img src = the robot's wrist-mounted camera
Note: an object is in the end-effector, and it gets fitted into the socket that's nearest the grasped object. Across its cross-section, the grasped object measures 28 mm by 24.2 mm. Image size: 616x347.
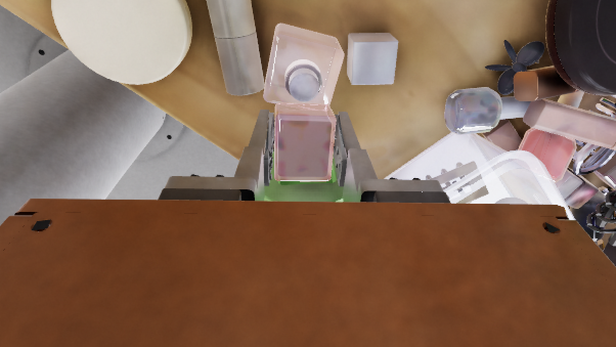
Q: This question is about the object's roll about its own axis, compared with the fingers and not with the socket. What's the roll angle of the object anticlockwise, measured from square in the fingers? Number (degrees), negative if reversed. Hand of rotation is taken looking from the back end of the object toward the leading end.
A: 3
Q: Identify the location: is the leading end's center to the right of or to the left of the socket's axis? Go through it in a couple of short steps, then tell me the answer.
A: Leading end at (301, 171), socket at (306, 170)
Gap along the axis ≈ 5.1 mm
Pushed straight in, it lands at (301, 179)
Its miss has a component of 5.0 px to the left
Scale that way ≈ 1.87 px/mm
Offset = 5.0 / 1.87 = 2.7 mm
Answer: Left
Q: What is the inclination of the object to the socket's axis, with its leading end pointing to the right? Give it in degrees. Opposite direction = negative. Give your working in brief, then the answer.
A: Leading end at (301, 171)
30 mm back along its center line: (304, 115)
If it were straight, that would be at (299, 118)
The difference has a component of 4.7 px to the right
At about 2.09 px/mm, that's 4.7 / 2.09 = 2.2 mm
Its back end leans asin(2.2 / 30) = 4° that way, so its leading end points to the left
Answer: -4
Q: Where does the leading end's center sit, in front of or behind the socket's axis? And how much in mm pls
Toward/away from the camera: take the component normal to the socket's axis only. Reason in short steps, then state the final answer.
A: Leading end at (301, 171), socket at (306, 170)
Gap along the axis ≈ 5.1 mm
Pushed straight in, it lands at (301, 179)
Its miss has a component of 9.6 px toward the viewer
Scale that way ≈ 1.03 px/mm
Offset = 9.6 / 1.03 = 9.3 mm
Answer: In front, 9.3 mm
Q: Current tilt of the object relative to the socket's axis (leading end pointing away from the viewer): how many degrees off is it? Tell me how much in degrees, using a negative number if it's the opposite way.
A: -7
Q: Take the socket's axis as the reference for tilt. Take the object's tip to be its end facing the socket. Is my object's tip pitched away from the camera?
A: No.
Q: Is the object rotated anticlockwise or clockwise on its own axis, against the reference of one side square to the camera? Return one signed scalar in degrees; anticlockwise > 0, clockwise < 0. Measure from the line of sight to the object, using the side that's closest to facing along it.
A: 5
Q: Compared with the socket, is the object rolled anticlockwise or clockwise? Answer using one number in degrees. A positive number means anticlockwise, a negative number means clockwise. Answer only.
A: 2
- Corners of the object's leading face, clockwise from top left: (274, 161), (325, 162), (331, 182), (274, 182)
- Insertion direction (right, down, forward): [0.00, 0.85, 0.53]
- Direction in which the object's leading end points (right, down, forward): [-0.07, 0.91, 0.42]
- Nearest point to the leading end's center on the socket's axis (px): (306, 162)
